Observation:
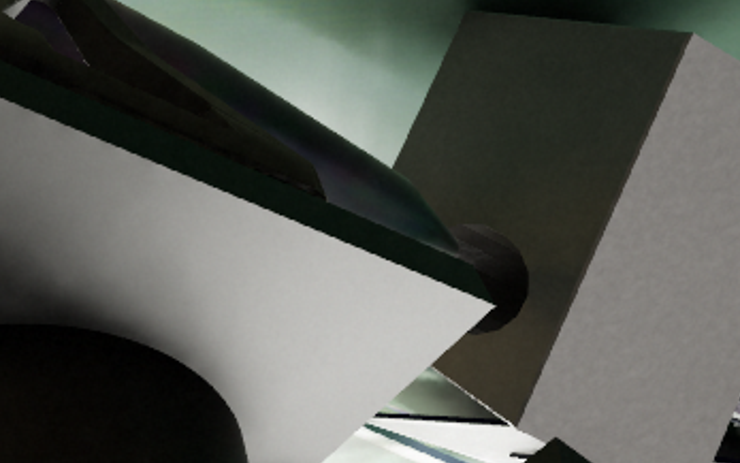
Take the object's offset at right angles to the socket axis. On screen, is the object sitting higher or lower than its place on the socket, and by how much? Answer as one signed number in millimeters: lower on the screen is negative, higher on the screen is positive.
+4 mm
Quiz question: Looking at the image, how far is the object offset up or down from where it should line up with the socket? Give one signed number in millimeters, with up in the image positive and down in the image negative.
+4 mm
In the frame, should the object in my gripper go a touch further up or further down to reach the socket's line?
down
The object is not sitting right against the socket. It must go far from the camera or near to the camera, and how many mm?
Near to the camera, by 2 mm.
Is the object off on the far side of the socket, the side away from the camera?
Yes
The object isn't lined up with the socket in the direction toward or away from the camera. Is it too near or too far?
Too far
